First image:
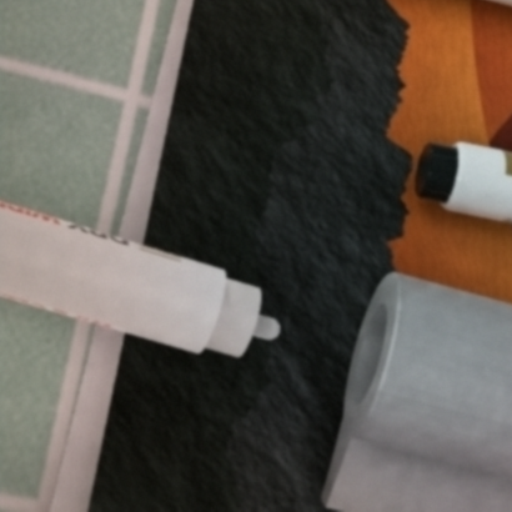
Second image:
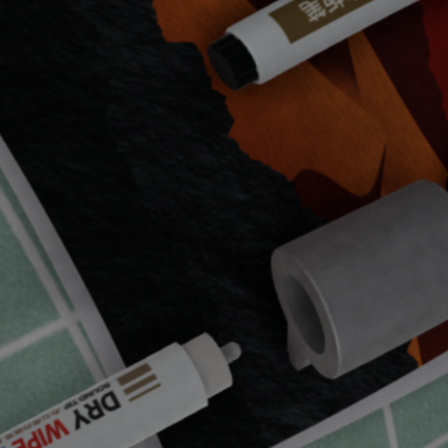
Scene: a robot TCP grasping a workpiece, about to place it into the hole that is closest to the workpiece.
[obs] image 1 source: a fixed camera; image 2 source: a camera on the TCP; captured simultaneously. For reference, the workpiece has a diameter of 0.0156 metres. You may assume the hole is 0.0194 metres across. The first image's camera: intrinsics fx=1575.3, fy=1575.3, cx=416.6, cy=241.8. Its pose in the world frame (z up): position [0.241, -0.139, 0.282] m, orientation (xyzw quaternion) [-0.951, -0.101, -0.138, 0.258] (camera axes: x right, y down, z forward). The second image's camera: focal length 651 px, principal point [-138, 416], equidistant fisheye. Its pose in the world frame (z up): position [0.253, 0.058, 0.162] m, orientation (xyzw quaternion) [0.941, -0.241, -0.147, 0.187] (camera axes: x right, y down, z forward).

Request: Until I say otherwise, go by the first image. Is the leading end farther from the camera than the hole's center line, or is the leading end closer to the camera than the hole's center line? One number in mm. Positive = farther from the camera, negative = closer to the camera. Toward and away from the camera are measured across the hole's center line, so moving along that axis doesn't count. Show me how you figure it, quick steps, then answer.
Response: The first image: leading end at [279, 331], hole at [369, 353]
The second image: leading end at [239, 346], hole at [303, 314]
Let g be the gap along the axis, d the offset away from the first image's camera, and s the offset downward in the first image
s ≈ 0.3 mm
In the first image it looks 17.1 mm out along the axis: 0.98 g + 0.2 d = 17.1
In the second image it looks 0.3 mm across the axis (down is positive): -0.8 d + 0.59 s = 0.3
Solving: g = 17.5 mm, d = -0.2 mm
Answer: -0.2
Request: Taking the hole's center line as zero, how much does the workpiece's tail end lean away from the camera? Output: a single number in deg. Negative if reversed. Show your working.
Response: If it were straight, the workpiece would be seen about 82° from end-on
It's seen about 76° from end-on
Its tail end leans 82 - 76 = 6° closer to the camera, so its leading end points farther from the camera
Answer: -6
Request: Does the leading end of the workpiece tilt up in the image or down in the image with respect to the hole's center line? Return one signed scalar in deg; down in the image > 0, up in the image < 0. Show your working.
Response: Leading end at [279, 331]
30 mm back along its center line: [120, 284]
If it were straight, that would be at [117, 289]
The difference has a component of 5.6 px up in the image
At about 5.65 px/mm, that's 5.6 / 5.65 = 1.0 mm
Its tail end leans asin(1.0 / 30) = 2° that way, so its leading end points down in the image
Answer: 2
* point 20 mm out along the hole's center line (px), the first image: [265, 326]
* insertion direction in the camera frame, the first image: [0.94, 0.26, 0.21]
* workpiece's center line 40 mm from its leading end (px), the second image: [86, 429]
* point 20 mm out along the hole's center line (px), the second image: [229, 350]
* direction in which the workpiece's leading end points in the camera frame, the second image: [0.85, -0.45, -0.28]
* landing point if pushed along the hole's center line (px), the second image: [304, 315]
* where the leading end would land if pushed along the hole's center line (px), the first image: [369, 355]
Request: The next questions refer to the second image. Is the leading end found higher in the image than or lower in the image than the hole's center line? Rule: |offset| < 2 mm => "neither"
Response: neither
